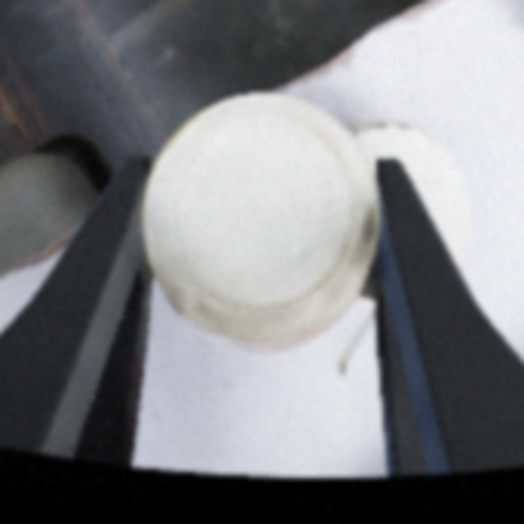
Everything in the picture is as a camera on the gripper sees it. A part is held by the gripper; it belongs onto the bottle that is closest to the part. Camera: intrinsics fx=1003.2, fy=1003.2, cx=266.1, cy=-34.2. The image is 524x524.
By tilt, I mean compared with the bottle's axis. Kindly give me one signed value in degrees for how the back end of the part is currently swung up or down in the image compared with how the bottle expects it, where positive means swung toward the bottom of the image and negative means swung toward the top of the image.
-15°
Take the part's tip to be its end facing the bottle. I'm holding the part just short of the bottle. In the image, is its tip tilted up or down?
Down
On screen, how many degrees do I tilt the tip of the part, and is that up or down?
15°, up
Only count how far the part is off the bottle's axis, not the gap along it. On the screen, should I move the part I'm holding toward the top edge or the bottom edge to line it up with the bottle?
top
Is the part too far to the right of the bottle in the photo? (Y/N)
N
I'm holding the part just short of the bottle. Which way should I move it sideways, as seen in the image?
Right.
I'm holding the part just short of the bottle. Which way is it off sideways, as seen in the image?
Left.
